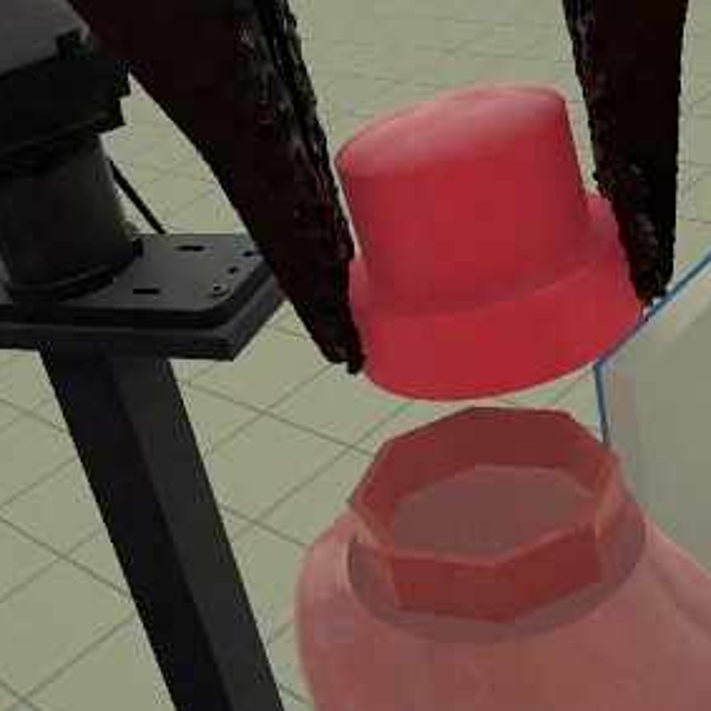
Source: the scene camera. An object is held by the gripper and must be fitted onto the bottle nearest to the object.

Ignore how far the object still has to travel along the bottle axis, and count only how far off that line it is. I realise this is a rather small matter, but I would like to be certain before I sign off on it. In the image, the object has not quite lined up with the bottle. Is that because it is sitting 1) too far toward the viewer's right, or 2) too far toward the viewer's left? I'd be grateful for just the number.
1
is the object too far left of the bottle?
no
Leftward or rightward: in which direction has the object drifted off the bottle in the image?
Rightward
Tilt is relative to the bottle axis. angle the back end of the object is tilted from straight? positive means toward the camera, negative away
-4°
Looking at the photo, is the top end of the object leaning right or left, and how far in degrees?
Left, 4°
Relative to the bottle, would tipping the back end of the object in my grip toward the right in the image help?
Yes
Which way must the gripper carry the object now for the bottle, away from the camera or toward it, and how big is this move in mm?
Toward the camera, 23 mm.
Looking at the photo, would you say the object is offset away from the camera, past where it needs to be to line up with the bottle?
Yes
